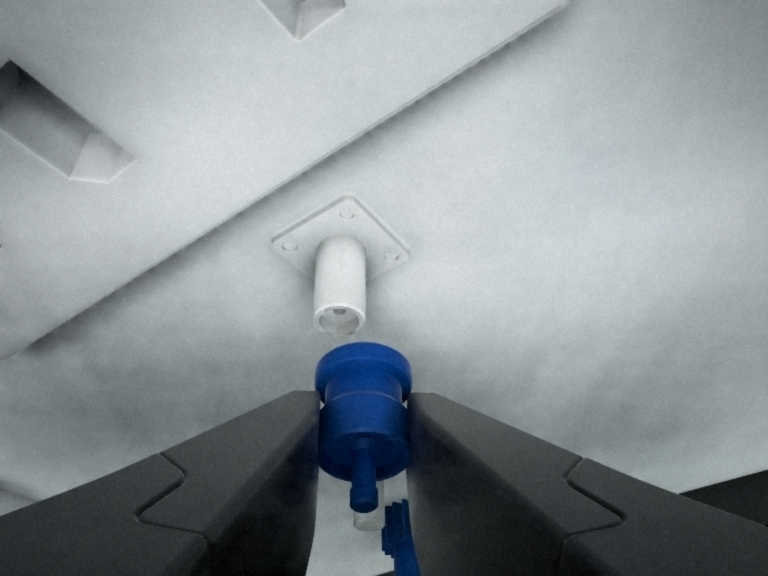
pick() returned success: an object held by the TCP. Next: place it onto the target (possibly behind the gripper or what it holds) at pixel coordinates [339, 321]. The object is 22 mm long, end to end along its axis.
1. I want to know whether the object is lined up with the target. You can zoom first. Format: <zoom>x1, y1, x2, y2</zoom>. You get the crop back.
<zoom>220, 246, 550, 576</zoom>
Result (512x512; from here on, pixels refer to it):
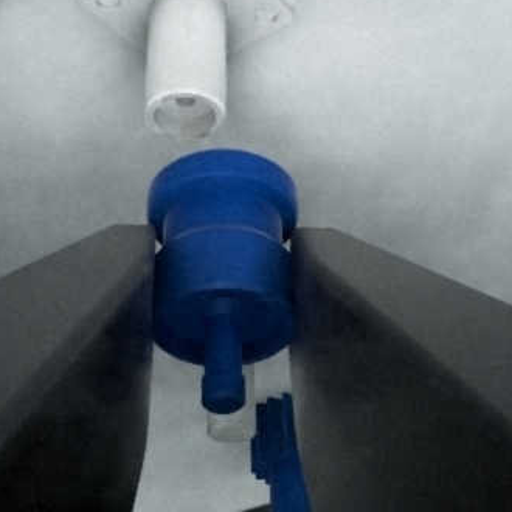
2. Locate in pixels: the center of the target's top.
(185, 117)
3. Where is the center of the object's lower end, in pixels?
(222, 195)
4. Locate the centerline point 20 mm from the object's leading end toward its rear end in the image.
(223, 382)
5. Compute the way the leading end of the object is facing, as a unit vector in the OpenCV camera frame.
[-0.02, -0.69, 0.72]
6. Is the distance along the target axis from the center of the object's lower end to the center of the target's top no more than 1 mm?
No
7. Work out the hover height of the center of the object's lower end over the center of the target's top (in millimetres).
7.7 mm
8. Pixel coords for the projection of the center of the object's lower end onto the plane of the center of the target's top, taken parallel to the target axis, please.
(222, 132)
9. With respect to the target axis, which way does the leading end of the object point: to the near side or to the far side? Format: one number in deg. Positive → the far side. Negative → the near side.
5
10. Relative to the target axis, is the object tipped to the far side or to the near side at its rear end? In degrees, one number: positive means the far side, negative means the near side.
-5
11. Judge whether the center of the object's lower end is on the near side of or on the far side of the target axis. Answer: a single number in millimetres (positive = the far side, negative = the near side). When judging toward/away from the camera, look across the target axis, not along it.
2.4
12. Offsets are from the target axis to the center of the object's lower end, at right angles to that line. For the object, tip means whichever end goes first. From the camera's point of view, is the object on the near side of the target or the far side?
The far side.
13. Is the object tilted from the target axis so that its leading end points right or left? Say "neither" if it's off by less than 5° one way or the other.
neither
